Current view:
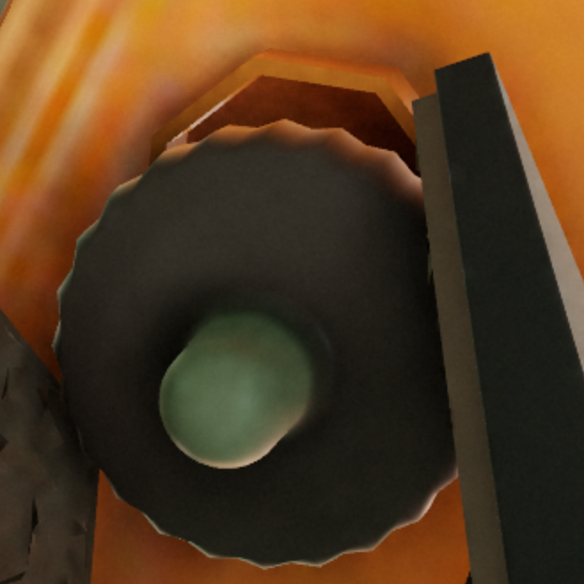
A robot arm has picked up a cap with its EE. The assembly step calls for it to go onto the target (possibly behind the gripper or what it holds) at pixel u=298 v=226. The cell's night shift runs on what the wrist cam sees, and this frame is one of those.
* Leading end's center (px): x=286, y=332
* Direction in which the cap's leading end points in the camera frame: [0.21, -0.19, 0.96]
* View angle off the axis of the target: 18°
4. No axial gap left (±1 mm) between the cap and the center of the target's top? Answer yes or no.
No
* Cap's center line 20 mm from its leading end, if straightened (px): x=223, y=412
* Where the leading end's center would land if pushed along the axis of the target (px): x=311, y=302
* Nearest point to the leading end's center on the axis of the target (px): x=272, y=251
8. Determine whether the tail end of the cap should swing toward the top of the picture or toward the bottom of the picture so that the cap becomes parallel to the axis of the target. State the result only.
Down
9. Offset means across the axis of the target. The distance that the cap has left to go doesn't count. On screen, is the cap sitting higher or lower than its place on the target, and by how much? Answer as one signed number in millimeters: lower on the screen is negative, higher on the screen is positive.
-6.9 mm
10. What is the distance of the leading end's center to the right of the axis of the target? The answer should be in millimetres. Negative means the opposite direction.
1.2
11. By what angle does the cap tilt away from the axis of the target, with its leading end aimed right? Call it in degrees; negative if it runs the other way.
-1
